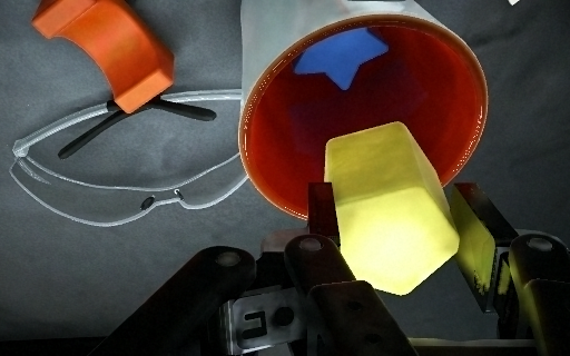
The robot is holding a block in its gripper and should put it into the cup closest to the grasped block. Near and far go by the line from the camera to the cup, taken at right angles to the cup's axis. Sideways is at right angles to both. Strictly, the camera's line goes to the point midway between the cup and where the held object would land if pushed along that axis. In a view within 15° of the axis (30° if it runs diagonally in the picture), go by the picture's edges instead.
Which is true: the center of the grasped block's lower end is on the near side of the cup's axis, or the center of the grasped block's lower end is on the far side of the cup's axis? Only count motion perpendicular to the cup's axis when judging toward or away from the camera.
Far side
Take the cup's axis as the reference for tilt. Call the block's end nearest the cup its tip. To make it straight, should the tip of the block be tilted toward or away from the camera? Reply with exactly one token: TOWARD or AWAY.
TOWARD
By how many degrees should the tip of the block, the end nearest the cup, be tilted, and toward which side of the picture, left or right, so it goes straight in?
5° to the left
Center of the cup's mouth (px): [365, 135]
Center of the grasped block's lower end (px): [375, 172]
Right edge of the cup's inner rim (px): [477, 89]
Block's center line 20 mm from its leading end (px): [381, 205]
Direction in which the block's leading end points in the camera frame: [0.03, -0.53, 0.85]
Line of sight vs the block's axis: 32 degrees
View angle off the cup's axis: 38 degrees
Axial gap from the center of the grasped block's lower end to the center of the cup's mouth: 12.2 mm
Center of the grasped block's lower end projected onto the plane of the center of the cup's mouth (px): [366, 151]
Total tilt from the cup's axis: 12 degrees
